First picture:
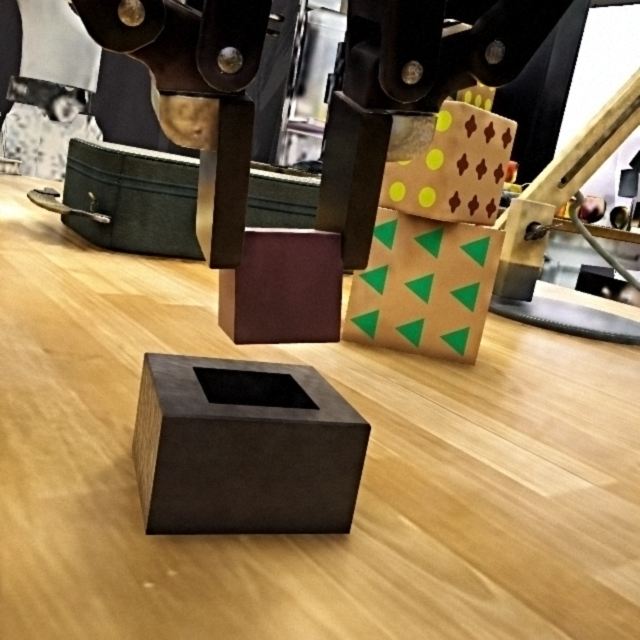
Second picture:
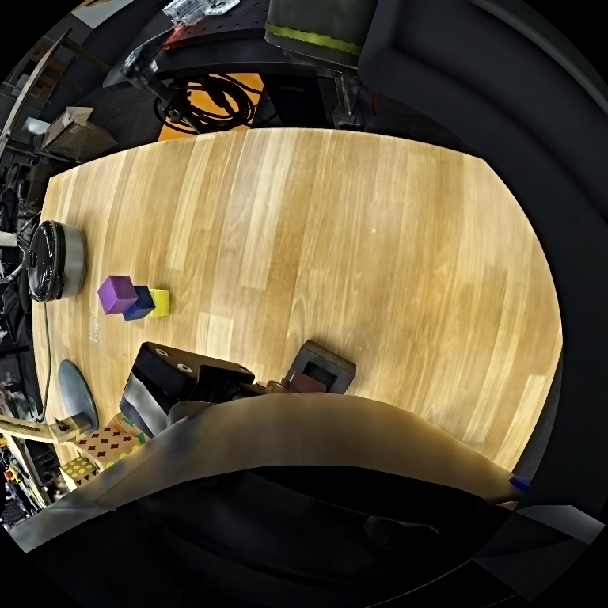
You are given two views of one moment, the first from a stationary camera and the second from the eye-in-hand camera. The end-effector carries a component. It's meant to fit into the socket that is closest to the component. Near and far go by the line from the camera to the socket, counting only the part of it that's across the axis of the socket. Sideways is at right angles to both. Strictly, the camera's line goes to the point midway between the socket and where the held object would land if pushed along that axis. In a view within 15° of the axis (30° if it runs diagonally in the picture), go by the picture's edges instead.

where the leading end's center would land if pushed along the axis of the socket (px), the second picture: [306, 384]
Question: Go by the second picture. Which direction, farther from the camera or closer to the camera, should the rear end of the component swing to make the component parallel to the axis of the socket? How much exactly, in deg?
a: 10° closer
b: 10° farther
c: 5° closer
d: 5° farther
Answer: c
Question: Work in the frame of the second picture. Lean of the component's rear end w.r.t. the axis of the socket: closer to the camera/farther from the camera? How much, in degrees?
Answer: farther, 5°
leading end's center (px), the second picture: [303, 390]
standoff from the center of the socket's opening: 12.5 mm
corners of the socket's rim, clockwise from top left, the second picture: [308, 360], [338, 376], [322, 403], [293, 387]
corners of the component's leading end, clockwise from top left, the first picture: [217, 326], [311, 324], [340, 343], [234, 345]
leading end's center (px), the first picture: [276, 334]
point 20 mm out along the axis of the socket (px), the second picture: [310, 392]
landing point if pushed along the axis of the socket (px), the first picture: [268, 381]
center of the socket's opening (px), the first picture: [253, 387]
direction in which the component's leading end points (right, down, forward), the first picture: [-0.04, 0.99, 0.16]
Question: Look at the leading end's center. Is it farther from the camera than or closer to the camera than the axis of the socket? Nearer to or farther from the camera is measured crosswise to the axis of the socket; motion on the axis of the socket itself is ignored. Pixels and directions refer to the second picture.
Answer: farther
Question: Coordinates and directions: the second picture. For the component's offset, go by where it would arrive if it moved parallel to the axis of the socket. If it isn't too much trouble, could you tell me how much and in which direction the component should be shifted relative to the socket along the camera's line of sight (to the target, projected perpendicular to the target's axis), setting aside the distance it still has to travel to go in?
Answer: 5.1 mm toward the camera
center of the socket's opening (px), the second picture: [315, 382]
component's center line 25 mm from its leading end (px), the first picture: [279, 233]
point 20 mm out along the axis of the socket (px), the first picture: [266, 307]
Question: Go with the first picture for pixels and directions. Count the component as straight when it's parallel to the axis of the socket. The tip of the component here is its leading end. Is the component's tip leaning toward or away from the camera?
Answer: It's leaning toward the camera.
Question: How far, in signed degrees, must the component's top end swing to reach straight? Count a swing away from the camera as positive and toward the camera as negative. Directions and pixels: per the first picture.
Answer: -3°
